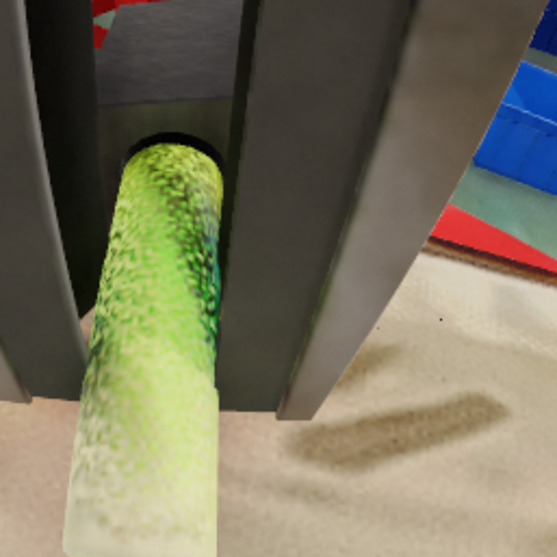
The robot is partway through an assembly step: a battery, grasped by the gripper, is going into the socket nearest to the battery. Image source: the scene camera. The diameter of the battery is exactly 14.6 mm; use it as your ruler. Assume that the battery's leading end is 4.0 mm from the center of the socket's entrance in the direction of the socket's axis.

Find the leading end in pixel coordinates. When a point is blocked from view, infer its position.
(172, 179)
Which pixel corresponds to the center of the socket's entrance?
(173, 176)
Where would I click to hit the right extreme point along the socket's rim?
(227, 181)
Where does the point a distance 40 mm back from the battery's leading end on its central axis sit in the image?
(145, 449)
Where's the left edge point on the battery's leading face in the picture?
(123, 174)
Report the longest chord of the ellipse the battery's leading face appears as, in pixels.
100 px
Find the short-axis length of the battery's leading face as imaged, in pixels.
72 px
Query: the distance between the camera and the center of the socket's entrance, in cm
8.1 cm
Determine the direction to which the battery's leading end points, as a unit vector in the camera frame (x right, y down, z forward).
[-0.01, -0.75, 0.66]
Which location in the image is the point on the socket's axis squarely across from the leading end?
(171, 193)
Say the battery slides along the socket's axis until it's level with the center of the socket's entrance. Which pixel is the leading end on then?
(174, 162)
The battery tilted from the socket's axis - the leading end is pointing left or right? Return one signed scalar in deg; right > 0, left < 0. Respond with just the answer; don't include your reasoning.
1
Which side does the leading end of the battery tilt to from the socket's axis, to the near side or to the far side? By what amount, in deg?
Near side, 3°
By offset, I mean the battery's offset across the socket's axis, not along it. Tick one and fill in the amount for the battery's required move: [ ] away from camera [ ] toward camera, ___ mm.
Away from camera, 3 mm
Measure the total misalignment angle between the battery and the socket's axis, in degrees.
3°
